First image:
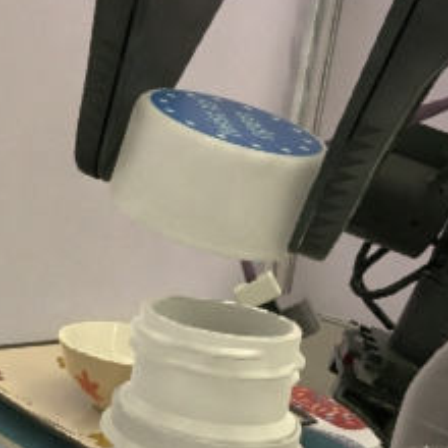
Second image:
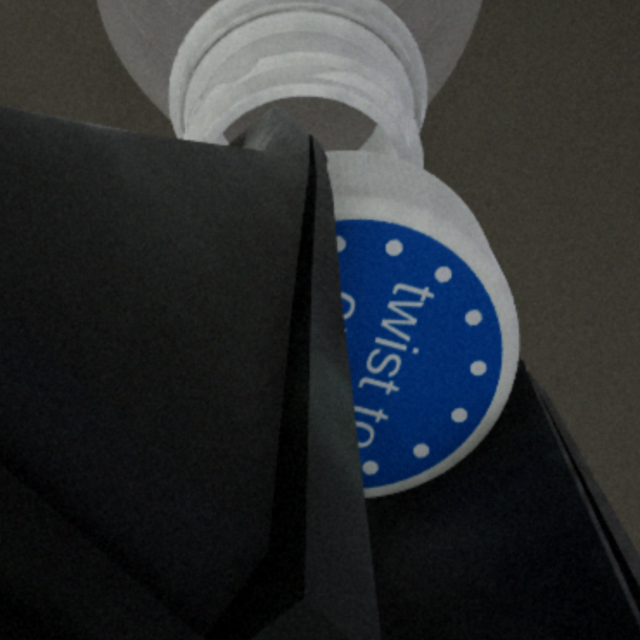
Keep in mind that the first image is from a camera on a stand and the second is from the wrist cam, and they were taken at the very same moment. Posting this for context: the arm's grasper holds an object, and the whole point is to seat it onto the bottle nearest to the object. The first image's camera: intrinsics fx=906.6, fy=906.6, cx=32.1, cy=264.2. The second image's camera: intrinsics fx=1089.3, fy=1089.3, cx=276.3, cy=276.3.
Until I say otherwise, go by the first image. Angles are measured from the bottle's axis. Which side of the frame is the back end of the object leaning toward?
Right
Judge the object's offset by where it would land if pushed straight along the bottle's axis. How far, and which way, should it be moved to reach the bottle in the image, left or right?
5.2 mm right
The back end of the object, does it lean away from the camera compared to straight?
No
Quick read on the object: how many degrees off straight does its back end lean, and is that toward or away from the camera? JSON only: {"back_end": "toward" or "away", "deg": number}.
{"back_end": "toward", "deg": 12}
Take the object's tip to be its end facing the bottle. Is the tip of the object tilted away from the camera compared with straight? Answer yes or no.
yes
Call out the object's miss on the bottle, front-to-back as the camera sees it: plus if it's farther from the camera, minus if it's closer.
+0.9 mm
